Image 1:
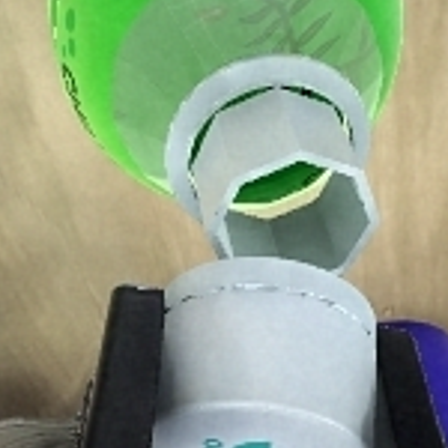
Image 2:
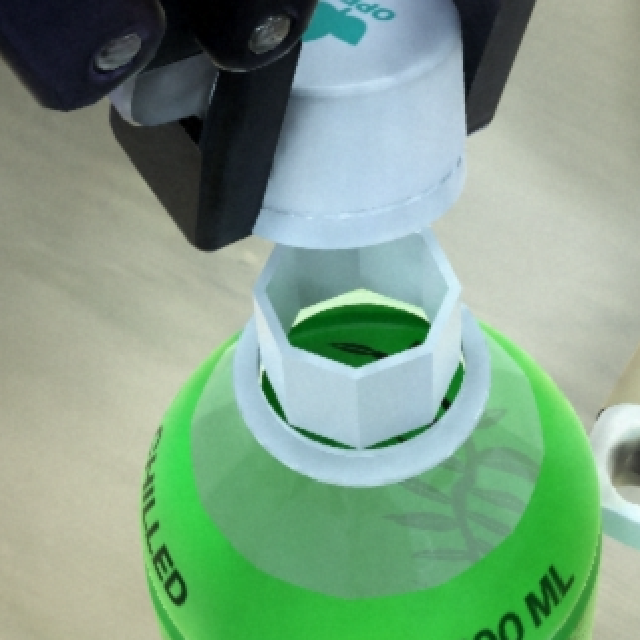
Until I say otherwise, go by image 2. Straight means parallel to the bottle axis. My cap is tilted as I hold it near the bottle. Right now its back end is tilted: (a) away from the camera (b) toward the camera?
a

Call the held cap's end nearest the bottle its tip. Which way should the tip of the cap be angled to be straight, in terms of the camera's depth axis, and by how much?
Away from the camera, 21°

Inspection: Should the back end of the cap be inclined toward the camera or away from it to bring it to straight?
The back end should be inclined 21° toward the camera.

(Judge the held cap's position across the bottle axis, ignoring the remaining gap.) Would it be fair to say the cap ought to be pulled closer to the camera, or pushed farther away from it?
pulled

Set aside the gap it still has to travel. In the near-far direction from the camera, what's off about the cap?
It's too far from the camera.

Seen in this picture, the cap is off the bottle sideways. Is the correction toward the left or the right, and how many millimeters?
Toward the right, 1.5 mm

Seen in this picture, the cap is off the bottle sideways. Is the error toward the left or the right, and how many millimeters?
Toward the left, 1.5 mm

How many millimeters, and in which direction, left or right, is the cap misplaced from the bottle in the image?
1.5 mm, left
